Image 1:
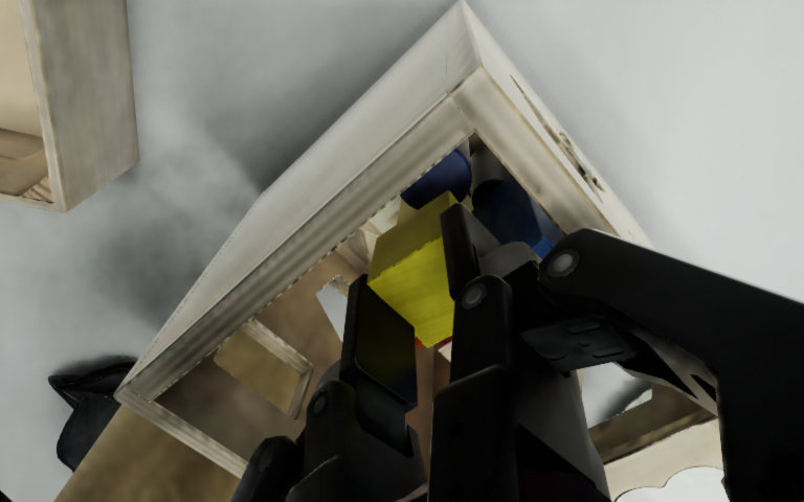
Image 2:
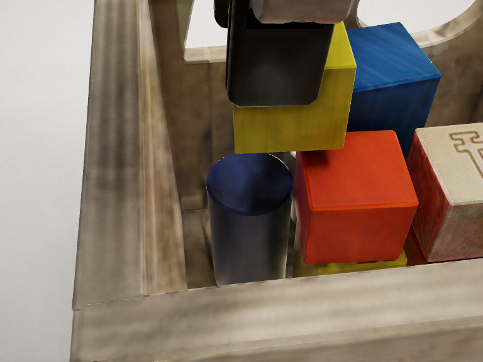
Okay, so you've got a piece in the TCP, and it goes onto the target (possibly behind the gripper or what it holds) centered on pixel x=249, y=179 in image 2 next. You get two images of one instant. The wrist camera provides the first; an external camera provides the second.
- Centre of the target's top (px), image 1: [432, 179]
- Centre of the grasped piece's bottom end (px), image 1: [438, 246]
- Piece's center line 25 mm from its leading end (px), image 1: [437, 288]
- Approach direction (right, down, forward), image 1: [0.08, -0.52, 0.85]
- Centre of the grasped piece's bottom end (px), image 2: [284, 117]
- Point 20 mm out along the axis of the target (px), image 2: [249, 136]
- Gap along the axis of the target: 31.3 mm
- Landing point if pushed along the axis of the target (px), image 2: [279, 187]
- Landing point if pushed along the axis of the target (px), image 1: [439, 204]

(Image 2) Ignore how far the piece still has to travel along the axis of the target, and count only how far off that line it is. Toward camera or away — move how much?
3.2 mm away from the camera.

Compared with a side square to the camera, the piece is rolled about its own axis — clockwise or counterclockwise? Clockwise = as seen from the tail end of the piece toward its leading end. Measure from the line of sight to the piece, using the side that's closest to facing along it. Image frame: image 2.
Counterclockwise

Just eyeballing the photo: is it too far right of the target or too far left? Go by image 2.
It's too far right.

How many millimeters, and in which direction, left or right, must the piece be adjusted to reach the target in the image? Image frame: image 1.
2.8 mm, left
